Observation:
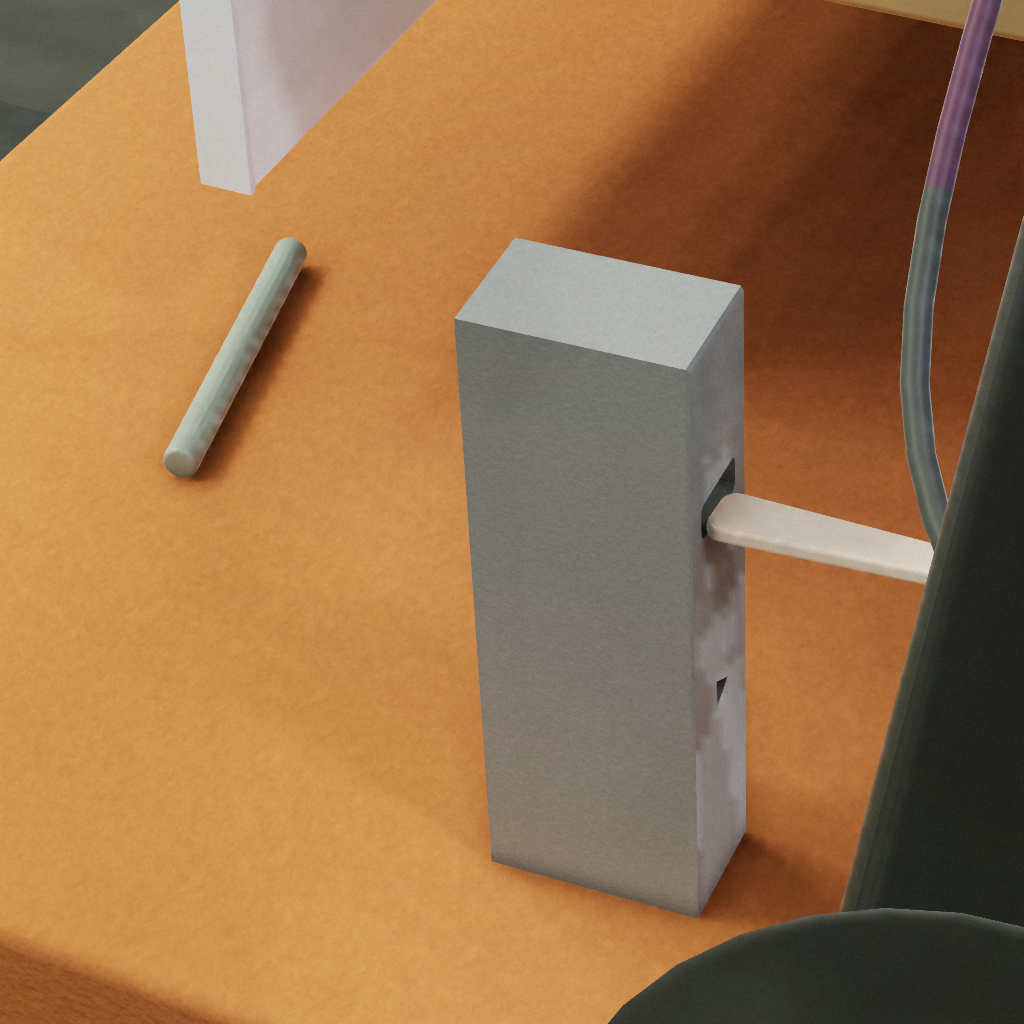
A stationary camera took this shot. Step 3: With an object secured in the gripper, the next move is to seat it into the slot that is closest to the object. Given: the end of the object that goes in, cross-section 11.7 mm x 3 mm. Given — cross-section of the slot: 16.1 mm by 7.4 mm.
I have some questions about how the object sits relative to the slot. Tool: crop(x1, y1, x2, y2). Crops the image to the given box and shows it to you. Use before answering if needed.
crop(640, 350, 940, 650)
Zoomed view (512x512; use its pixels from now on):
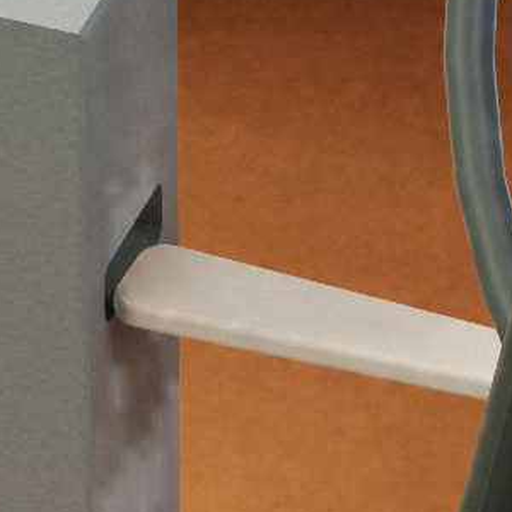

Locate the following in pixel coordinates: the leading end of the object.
(127, 279)

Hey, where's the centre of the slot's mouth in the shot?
(133, 252)

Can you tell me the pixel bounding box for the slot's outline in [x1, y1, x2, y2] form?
[104, 178, 162, 328]

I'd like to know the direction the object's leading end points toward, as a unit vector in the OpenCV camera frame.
[-0.91, -0.22, 0.36]

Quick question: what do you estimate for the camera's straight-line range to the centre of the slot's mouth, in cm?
60.3 cm

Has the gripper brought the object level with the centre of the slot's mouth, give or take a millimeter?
Yes

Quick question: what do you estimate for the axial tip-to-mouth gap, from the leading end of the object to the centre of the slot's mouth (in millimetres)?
0 mm

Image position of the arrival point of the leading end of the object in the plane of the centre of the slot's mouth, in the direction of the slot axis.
(125, 279)

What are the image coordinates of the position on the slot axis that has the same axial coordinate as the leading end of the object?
(135, 253)

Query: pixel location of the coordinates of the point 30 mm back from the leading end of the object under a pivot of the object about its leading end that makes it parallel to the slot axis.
(408, 345)

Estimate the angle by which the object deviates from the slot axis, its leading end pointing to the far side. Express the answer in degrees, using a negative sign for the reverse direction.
1

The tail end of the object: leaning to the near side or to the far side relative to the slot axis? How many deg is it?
Near side, 1 degree

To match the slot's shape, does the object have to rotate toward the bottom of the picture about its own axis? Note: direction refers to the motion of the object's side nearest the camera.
Yes

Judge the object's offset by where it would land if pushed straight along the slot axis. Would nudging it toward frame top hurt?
No
